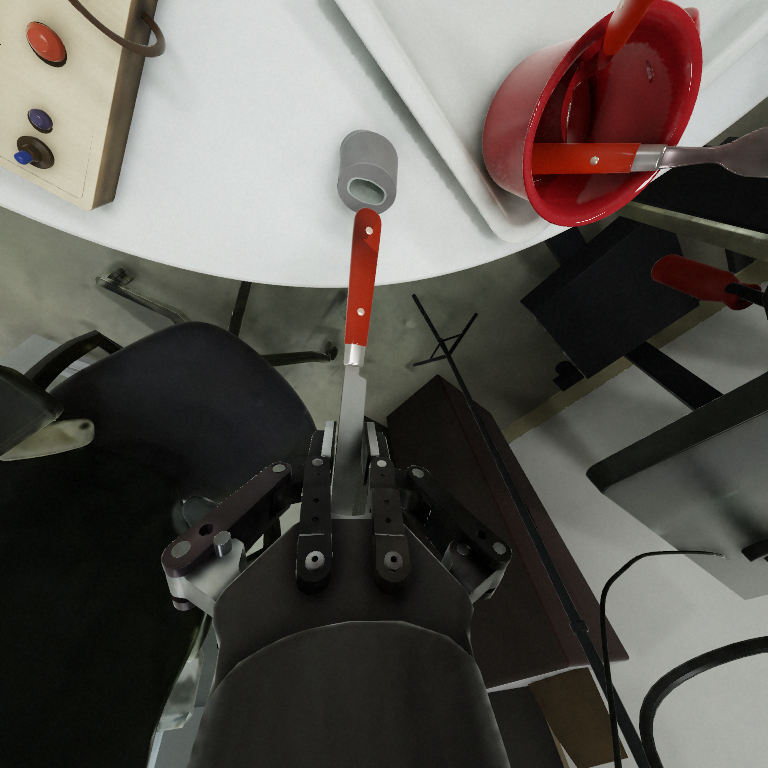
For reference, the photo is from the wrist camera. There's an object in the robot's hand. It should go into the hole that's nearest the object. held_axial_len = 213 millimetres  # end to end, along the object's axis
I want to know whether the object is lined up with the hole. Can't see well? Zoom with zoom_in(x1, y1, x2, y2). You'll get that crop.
zoom_in(300, 160, 460, 320)
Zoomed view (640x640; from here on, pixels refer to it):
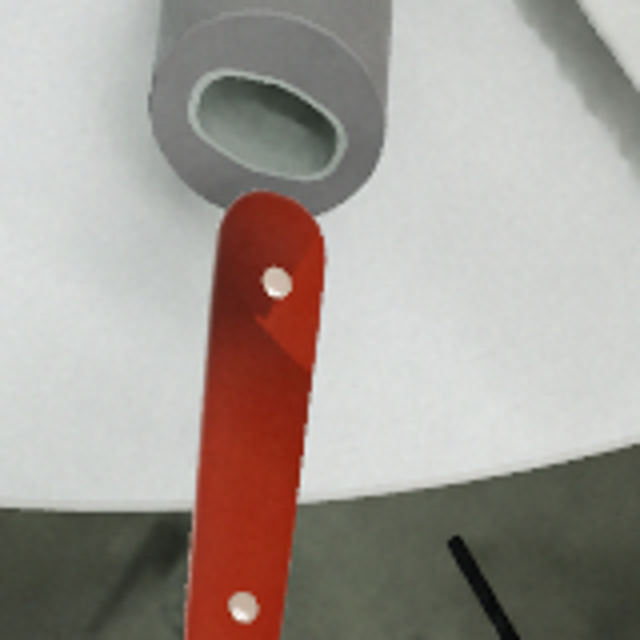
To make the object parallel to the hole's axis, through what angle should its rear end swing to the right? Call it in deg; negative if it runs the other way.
1
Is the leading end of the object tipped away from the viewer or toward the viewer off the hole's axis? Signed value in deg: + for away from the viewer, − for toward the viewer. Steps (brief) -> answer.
Leading end at (276, 197)
50 mm back along its center line: (245, 508)
If it were straight, that would be at (252, 469)
The difference has a component of 48.5 px away from the viewer
At about 3.92 px/mm, that's 48.5 / 3.92 = 12.4 mm
Its rear end leans asin(12.4 / 50) = 14° that way, so its leading end points toward the viewer
Answer: -14
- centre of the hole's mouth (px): (268, 127)
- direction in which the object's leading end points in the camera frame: [0.10, -0.99, 0.04]
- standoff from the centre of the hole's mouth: 14.1 mm
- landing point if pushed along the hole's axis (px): (282, 127)
